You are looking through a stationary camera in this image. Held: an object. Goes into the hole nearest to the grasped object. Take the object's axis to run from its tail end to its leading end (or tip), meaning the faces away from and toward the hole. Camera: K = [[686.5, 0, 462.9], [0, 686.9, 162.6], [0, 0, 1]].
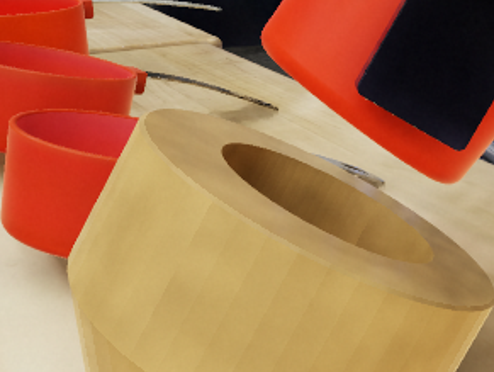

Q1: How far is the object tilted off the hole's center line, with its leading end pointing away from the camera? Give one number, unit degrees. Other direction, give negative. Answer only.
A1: -1
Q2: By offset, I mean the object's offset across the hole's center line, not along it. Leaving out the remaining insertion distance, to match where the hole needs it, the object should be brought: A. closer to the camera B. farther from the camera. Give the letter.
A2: B
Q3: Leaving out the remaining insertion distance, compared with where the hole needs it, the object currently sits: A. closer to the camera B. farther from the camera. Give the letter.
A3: A
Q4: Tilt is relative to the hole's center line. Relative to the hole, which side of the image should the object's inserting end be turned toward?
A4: Right
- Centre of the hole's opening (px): [332, 200]
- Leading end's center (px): [356, 117]
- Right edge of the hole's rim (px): [433, 253]
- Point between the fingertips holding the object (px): [377, 113]
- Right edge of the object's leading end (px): [448, 187]
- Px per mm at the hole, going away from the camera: 1.0
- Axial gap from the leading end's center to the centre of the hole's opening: 20.2 mm
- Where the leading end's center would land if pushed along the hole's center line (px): [311, 199]
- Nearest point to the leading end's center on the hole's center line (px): [374, 123]
